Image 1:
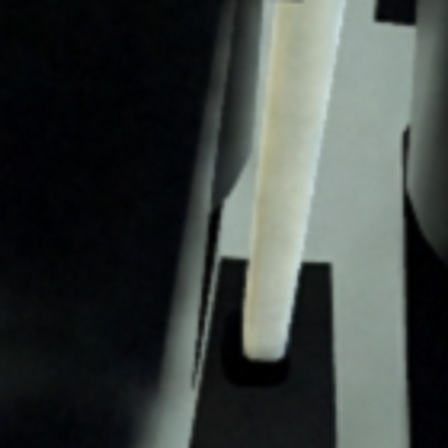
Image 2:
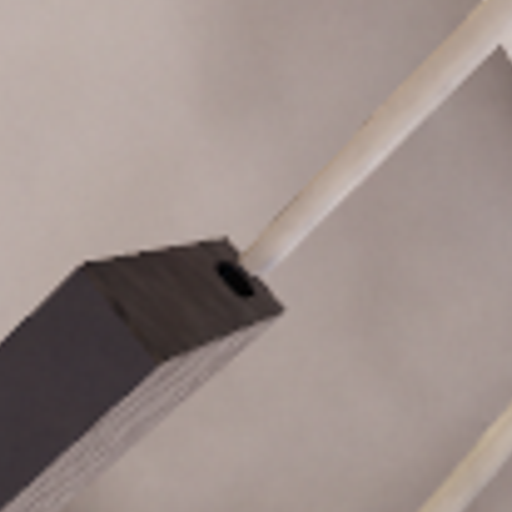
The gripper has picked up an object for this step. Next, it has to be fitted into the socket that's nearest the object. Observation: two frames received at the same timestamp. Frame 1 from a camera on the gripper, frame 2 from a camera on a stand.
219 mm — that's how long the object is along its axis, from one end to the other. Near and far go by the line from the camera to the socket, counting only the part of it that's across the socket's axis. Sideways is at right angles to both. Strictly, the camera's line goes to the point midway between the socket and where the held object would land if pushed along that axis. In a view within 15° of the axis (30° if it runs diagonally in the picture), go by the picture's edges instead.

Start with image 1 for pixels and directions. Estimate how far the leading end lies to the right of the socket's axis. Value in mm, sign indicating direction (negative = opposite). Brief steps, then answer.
Leading end at [264, 327], socket at [256, 348]
Gap along the axis ≈ 3.3 mm
Pushed straight in, it lands at [260, 353]
Its miss has a component of 5.0 px to the right
Scale that way ≈ 12.94 px/mm
Offset = 5.0 / 12.94 = 0.4 mm
Final answer: 0.4
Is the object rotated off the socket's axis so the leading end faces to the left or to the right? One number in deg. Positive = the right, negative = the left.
1
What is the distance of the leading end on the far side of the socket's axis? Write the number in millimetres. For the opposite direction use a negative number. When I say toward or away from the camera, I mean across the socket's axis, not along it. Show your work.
Image 1: leading end at [264, 327], socket at [256, 348]
Image 2: leading end at [255, 264], socket at [234, 279]
Let g be the gap along the axis, d the offset away from image 1's camera, and s the offset to the right in image 1
s ≈ 0.4 mm
In image 1 it looks 1.7 mm out along the axis: 0.6 g + 0.8 d = 1.7
In image 2 it looks 3.0 mm out along the axis: 0.95 g + 0.29 d - 0.08 s = 3.0
Solving: g = 3.3 mm, d = -0.3 mm
Final answer: -0.3
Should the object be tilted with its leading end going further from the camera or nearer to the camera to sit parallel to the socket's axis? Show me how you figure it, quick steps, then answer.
Leading end at [264, 327]
30 mm back along its center line: [287, 143]
If it were straight, that would be at [304, 55]
The difference has a component of 80.7 px nearer to the camera
At about 10.97 px/mm, that's 80.7 / 10.97 = 7.4 mm
Its back end leans asin(7.4 / 30) = 14° that way, so its leading end points further from the camera
Final answer: nearer
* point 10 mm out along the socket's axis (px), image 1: [268, 265]
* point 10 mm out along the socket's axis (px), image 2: [296, 225]
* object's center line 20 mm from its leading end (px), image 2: [364, 150]
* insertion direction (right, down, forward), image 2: [-0.72, 0.59, 0.36]
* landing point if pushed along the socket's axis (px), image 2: [235, 282]
